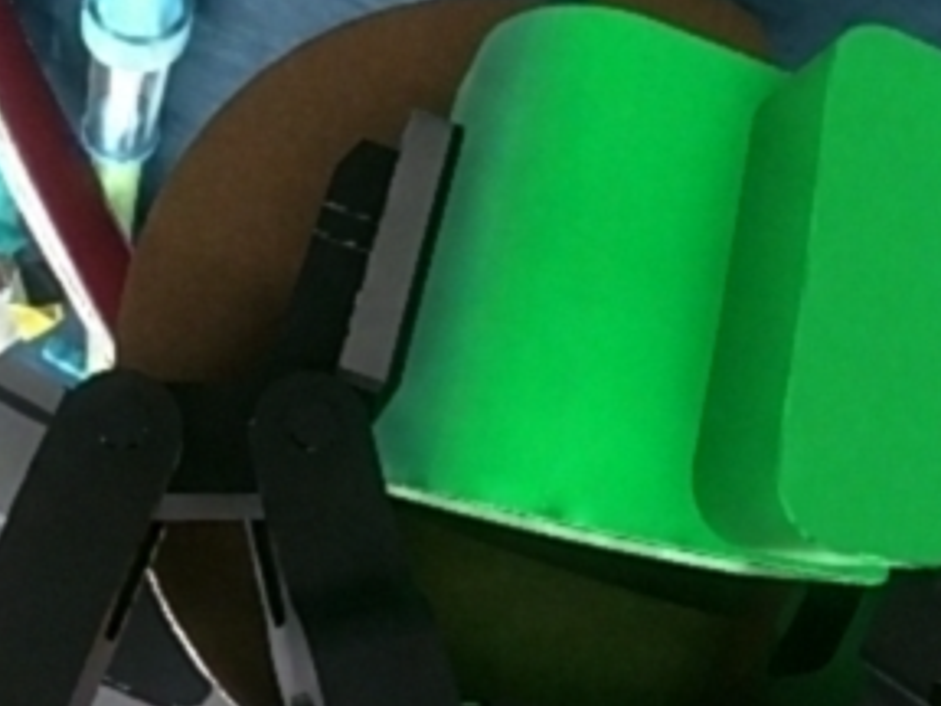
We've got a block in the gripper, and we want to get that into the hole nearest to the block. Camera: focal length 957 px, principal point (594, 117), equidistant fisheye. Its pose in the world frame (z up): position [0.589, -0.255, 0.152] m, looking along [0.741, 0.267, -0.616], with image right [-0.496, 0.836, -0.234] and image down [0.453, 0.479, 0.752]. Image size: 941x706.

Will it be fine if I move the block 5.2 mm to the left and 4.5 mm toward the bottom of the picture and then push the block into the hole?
No. That move goes the wrong way. Tilt the block's back end 5° to the right and 10° toward the top of the picture, pivoting on its leading end. Turn it 6° clockwise, as seen from its back end. Move the block 5.2 mm to the right and 4.5 mm toward the bottom of the picture. Then push it straight in.

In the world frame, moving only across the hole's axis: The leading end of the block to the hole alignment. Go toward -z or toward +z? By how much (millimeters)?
3.0 mm +z

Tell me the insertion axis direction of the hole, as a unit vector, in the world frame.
[0.99, 0.10, 0.00]
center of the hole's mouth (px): (610, 380)
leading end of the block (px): (599, 334)
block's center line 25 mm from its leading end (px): (665, 301)
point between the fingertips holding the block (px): (652, 242)
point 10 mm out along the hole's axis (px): (638, 362)
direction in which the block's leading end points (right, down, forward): [-0.33, 0.37, 0.87]
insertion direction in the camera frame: [-0.41, 0.50, 0.76]
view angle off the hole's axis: 30°
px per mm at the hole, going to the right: 5.8
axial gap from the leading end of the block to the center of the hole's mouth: 7.4 mm
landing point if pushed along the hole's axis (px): (580, 349)
